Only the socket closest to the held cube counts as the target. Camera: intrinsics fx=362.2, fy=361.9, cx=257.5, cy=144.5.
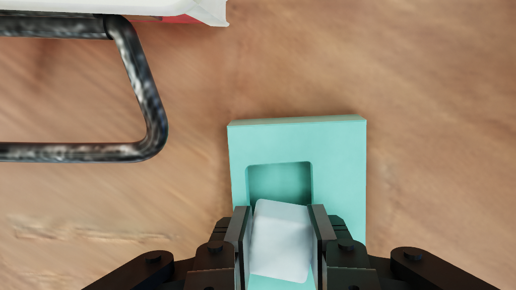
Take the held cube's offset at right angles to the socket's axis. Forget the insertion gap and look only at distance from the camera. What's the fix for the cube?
Move it toward the camera.
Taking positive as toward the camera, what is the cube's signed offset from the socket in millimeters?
-13.2 mm
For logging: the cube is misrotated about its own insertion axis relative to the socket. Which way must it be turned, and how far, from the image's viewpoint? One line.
counterclockwise 14 degrees
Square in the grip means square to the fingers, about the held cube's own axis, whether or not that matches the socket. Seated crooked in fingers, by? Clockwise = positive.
+14°
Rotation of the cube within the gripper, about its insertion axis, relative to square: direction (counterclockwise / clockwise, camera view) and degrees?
clockwise, 14°
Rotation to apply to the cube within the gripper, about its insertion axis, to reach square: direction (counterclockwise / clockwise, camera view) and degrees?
counterclockwise, 14°
